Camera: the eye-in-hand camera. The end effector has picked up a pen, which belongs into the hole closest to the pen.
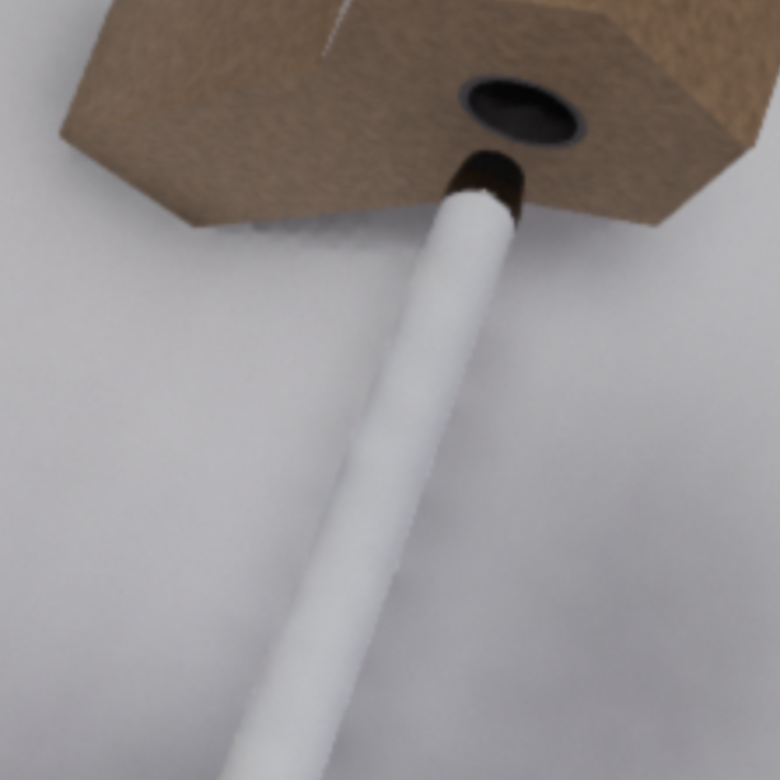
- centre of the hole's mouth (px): [522, 113]
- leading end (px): [497, 162]
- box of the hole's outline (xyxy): [468, 81, 577, 143]
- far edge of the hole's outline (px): [513, 137]
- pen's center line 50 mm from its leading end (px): [366, 517]
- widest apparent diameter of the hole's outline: 115 px
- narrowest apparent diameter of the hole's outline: 54 px
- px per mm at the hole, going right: 9.1
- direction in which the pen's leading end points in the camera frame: [0.31, -0.82, 0.48]
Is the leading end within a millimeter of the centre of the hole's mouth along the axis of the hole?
no
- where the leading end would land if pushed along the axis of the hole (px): [511, 123]
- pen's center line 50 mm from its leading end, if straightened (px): [348, 575]
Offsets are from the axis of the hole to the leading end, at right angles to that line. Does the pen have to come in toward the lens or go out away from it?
in
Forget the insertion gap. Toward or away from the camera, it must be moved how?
Toward the camera
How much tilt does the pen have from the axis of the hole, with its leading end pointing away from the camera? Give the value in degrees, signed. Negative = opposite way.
+19
